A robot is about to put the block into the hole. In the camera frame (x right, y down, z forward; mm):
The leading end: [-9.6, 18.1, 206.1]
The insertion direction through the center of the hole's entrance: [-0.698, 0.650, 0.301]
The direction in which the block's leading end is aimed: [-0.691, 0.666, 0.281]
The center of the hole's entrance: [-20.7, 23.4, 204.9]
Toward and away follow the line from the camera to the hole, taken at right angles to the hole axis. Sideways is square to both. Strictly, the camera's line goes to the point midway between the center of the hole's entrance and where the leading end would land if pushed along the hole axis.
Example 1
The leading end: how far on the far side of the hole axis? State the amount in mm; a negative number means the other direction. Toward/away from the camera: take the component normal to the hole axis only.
+5

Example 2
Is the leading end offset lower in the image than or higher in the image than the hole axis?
Lower

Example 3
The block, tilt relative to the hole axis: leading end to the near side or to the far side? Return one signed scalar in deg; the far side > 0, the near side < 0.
-1.2

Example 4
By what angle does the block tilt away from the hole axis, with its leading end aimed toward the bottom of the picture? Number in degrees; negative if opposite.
+0.9
